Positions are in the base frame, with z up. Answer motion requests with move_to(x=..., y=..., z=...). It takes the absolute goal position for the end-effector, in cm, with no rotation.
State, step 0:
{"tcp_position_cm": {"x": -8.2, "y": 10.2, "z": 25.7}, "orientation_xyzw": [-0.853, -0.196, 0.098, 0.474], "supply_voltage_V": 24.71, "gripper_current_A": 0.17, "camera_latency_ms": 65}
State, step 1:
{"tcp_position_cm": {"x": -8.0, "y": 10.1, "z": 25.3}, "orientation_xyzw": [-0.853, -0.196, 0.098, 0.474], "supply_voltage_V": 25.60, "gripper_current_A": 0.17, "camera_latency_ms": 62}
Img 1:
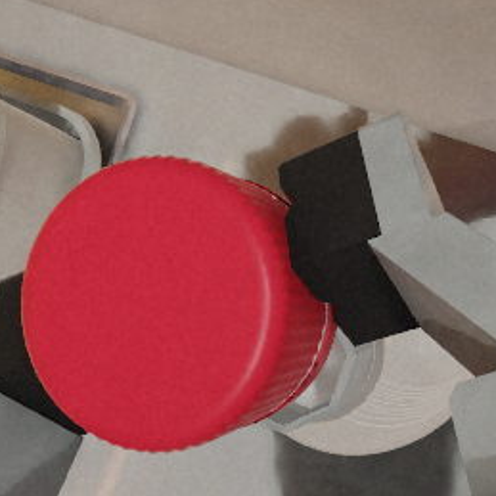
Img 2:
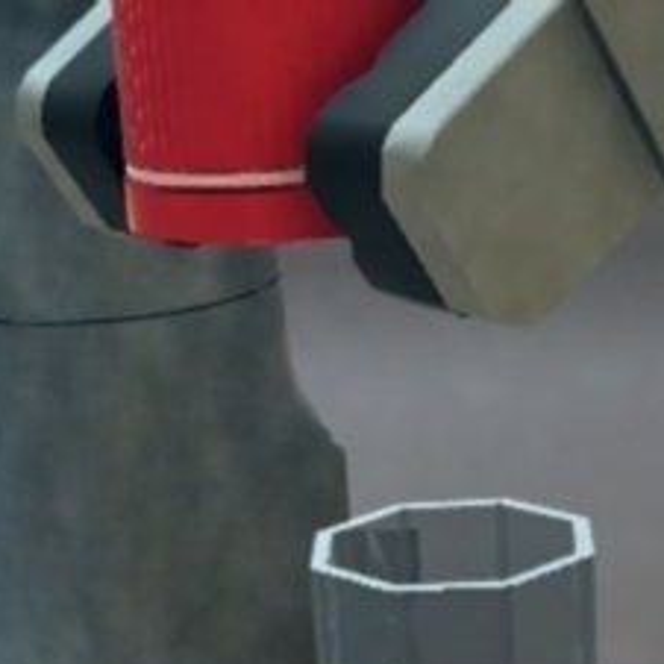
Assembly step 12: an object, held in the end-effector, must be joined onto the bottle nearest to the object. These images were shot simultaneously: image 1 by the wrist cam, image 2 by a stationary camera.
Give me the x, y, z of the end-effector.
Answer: {"x": -8.0, "y": 10.1, "z": 25.3}
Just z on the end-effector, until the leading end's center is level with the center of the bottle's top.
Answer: move_to(x=-8.0, y=10.1, z=22.3)
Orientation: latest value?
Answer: [-0.853, -0.196, 0.098, 0.474]
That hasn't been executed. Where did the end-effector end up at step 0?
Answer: {"x": -8.2, "y": 10.2, "z": 25.7}
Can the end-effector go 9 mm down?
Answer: move_to(x=-8.0, y=10.1, z=24.4)
